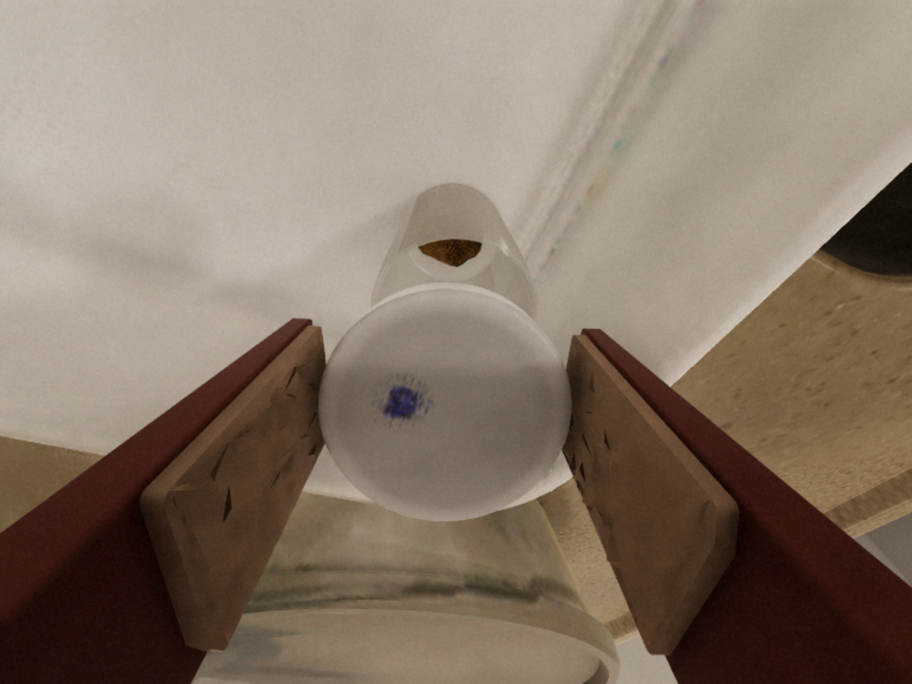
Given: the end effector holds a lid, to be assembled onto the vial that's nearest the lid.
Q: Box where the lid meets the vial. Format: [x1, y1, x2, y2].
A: [300, 130, 700, 530]
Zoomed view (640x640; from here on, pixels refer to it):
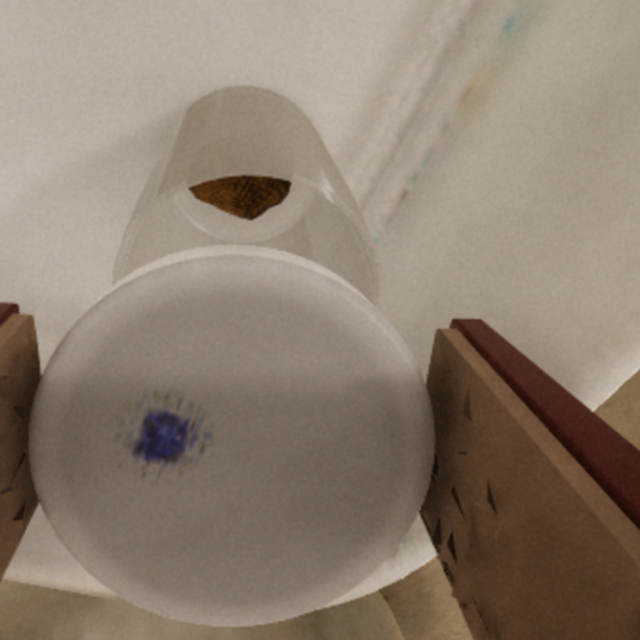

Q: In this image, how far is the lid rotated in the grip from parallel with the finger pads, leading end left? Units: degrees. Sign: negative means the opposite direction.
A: 0

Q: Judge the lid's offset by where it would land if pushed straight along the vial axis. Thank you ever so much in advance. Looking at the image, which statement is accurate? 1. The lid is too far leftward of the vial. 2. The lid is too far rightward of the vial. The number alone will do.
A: 1

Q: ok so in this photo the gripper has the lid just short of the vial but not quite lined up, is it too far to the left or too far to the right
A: too far to the left

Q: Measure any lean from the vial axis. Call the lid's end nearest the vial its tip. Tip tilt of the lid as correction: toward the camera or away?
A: As correction, the tip should be tilted 21° toward the camera.

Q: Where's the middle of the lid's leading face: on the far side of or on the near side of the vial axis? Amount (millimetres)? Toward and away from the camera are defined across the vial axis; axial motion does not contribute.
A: far side, 3.9 mm

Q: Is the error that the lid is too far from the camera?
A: Yes
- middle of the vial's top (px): [247, 299]
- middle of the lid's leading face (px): [233, 426]
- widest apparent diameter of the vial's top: 271 px
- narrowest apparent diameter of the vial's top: 229 px
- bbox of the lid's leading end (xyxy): [50, 243, 413, 580]
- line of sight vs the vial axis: 32°
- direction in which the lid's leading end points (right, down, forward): [-0.03, -0.27, 0.96]
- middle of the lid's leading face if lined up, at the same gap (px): [250, 402]
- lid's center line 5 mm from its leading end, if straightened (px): [233, 457]
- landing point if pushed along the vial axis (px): [234, 321]
